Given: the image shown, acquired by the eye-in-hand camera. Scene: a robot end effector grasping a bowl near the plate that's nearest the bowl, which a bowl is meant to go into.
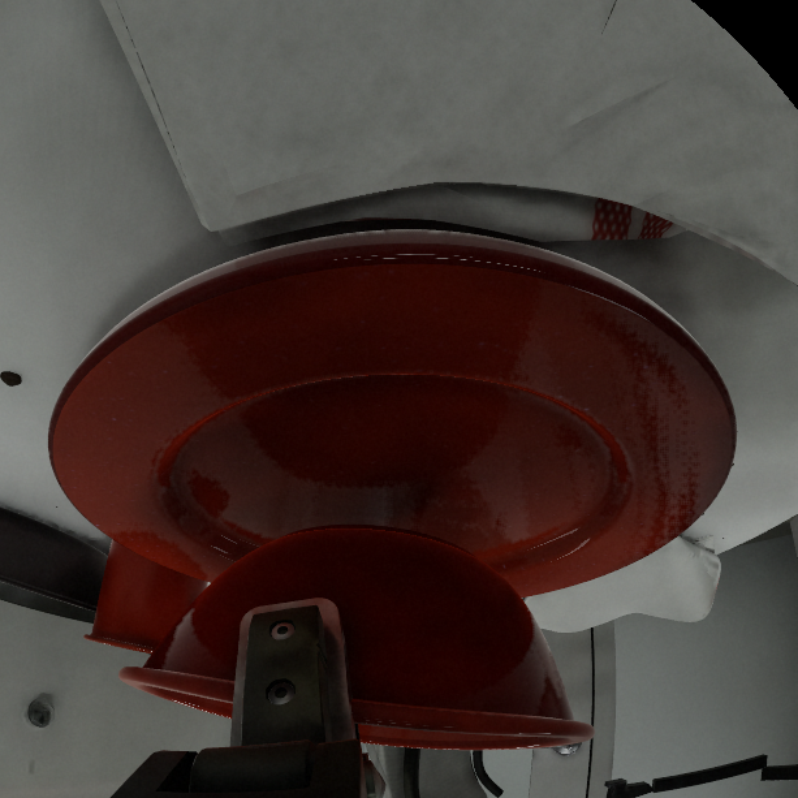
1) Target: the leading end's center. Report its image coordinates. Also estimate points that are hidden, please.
(375, 584)
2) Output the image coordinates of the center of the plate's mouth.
(405, 542)
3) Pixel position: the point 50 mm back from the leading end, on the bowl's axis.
(357, 706)
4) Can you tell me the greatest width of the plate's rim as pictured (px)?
635 px
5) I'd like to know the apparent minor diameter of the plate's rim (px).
305 px
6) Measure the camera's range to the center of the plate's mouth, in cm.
17.0 cm
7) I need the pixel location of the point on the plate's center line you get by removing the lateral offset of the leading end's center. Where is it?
(405, 578)
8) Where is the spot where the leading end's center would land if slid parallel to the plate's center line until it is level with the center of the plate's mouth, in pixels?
(377, 550)
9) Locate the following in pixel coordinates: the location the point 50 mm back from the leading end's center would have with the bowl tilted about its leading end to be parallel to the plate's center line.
(368, 708)
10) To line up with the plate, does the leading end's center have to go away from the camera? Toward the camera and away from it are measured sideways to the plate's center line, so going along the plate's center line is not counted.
No
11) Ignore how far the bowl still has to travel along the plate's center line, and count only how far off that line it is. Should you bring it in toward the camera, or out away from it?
In toward the camera
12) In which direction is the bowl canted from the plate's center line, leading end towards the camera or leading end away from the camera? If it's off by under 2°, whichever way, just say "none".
Away
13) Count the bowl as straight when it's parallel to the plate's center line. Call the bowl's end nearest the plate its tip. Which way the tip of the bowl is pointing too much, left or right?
It points too much to the right.
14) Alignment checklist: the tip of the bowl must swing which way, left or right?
left
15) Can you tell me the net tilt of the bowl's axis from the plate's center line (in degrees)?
11°
